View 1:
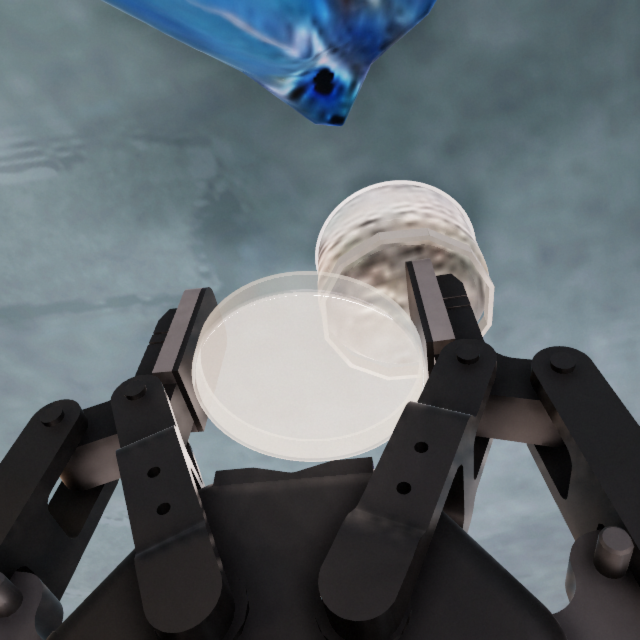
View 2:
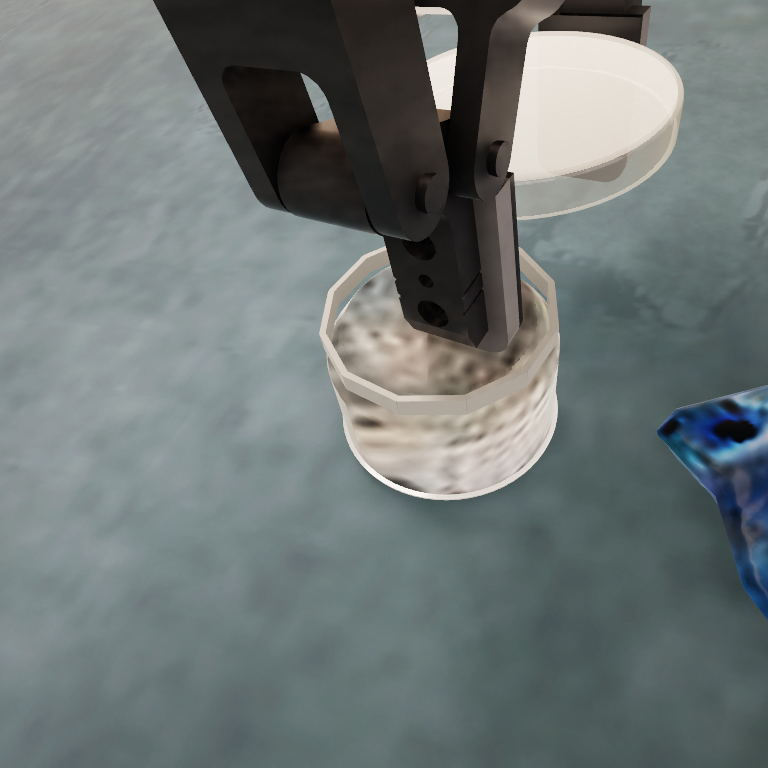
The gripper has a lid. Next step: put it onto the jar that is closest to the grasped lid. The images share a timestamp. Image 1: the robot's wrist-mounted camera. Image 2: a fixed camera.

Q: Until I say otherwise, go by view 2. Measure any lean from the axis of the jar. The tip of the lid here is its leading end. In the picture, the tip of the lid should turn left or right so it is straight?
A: left
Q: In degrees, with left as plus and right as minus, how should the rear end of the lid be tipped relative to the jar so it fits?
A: -2°
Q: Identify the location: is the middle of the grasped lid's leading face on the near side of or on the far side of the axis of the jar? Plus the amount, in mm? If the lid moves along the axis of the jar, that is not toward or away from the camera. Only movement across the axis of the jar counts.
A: far side, 22 mm
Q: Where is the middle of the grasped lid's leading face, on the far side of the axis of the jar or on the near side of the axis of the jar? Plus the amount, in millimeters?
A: far side, 22 mm
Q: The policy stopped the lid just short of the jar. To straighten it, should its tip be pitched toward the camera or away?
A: Its tip should be pitched away from the camera.
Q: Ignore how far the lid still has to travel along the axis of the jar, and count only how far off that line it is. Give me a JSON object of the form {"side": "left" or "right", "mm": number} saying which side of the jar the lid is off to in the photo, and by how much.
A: {"side": "right", "mm": 19}
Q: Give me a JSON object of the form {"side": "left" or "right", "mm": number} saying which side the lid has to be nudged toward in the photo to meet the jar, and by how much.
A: {"side": "left", "mm": 19}
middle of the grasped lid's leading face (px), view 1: (309, 366)
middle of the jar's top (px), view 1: (407, 313)
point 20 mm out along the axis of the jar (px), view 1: (415, 355)
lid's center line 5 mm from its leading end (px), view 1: (309, 379)
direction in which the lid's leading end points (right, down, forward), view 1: [0.02, -0.61, 0.79]
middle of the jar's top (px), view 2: (436, 307)
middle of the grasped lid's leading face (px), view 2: (520, 133)
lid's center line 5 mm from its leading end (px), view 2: (519, 109)
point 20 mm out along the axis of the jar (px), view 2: (428, 234)
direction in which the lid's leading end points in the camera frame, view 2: [0.17, 0.65, 0.74]
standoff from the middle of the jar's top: 27 mm
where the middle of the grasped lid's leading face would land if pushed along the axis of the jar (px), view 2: (517, 237)
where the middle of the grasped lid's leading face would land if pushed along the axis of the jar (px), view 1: (311, 309)
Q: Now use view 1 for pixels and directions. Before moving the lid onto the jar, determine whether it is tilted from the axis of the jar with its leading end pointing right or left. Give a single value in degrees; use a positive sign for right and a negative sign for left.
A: 1
